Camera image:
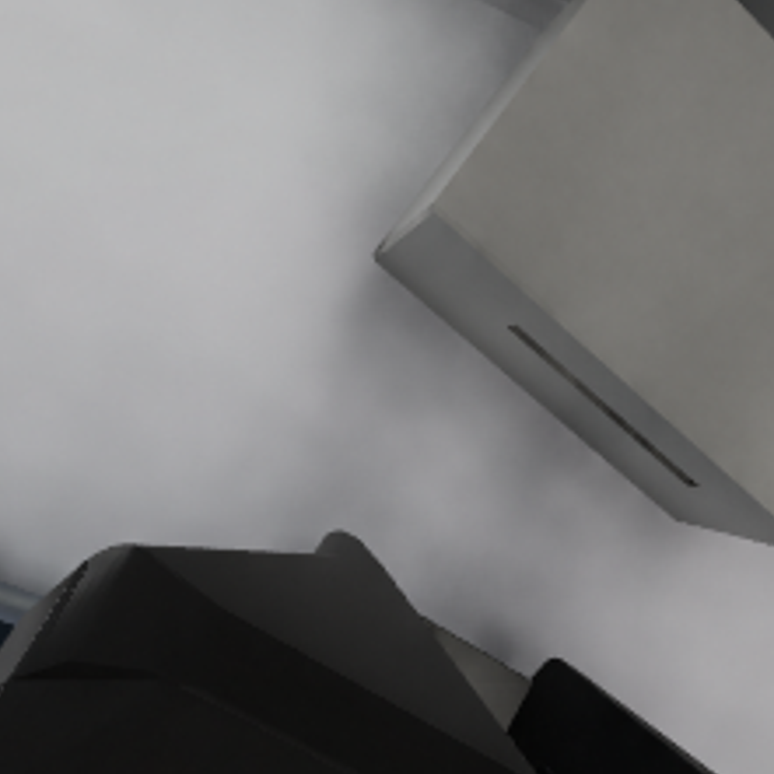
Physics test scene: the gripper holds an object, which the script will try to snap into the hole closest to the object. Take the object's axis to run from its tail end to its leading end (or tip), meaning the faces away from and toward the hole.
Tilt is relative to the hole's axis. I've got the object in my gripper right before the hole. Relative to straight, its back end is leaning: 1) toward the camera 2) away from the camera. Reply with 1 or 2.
1
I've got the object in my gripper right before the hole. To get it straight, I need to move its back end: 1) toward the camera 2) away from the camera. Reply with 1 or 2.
2
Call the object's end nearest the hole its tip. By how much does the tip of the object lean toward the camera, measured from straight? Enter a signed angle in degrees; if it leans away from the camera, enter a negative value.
-7°
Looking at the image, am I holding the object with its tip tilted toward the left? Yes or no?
Yes
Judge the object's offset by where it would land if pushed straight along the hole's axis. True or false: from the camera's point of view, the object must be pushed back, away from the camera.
False
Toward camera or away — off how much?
2.5 mm away from the camera.
